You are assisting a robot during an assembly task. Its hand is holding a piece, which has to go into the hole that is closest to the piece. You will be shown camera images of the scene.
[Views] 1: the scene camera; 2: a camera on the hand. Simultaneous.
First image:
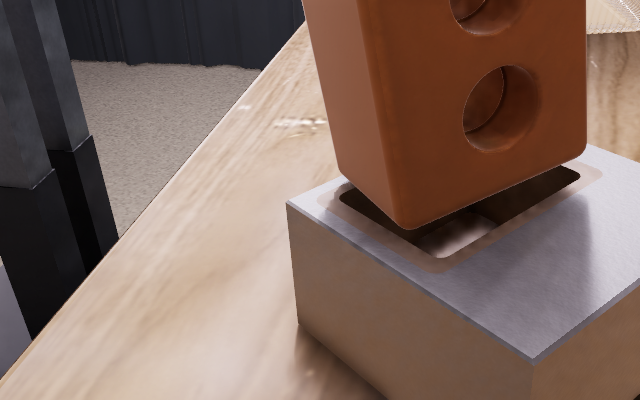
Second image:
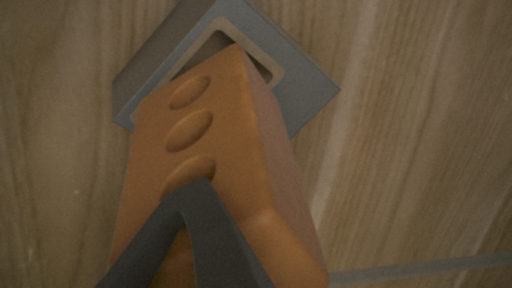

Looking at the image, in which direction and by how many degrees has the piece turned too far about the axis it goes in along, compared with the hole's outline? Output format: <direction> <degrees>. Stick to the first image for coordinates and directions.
clockwise 14.3
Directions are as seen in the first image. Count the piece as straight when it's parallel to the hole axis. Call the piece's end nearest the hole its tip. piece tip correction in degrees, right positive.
-7.8
